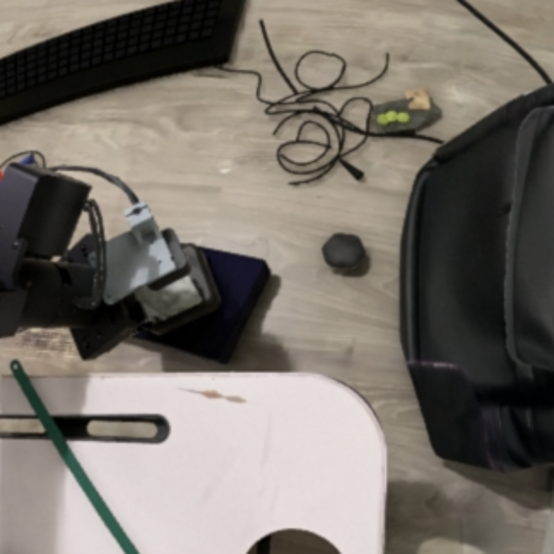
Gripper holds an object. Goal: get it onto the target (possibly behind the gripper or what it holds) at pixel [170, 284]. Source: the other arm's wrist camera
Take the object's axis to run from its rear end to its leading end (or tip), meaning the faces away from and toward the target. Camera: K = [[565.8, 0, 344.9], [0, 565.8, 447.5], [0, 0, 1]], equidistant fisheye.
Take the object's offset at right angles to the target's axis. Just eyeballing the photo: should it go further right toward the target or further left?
It should go further right.
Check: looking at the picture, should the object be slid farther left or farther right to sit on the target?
Farther right
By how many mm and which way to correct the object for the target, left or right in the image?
10.6 mm right
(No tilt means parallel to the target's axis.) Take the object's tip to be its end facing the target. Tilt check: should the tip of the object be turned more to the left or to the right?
right
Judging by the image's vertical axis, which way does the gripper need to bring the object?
Up
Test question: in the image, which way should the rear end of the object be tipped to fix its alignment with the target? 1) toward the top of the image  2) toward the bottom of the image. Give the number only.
2
